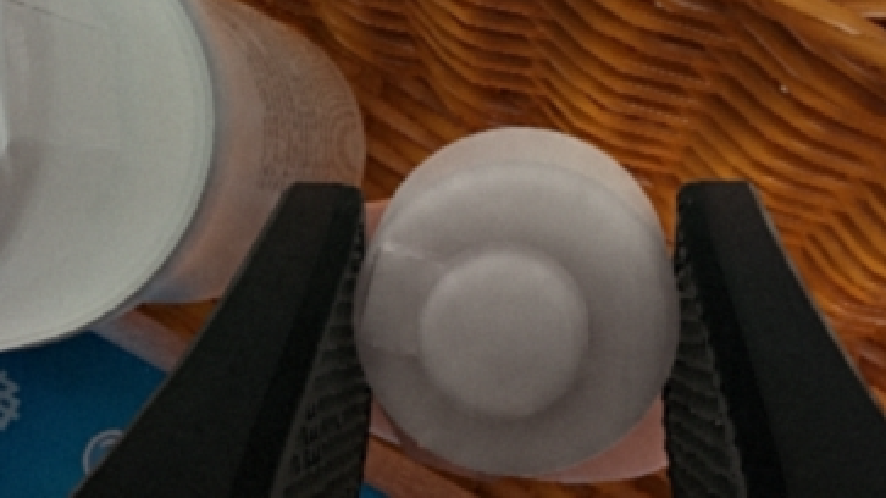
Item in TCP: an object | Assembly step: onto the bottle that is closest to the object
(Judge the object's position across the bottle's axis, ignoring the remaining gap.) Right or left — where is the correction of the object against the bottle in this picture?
Left

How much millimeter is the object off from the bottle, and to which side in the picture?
3.9 mm to the right

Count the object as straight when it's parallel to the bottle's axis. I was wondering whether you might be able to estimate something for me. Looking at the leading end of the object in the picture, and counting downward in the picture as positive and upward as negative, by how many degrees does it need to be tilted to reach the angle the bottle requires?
+15°

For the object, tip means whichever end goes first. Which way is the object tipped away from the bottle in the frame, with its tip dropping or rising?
rising

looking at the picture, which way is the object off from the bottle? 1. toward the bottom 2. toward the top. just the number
2

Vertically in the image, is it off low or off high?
High
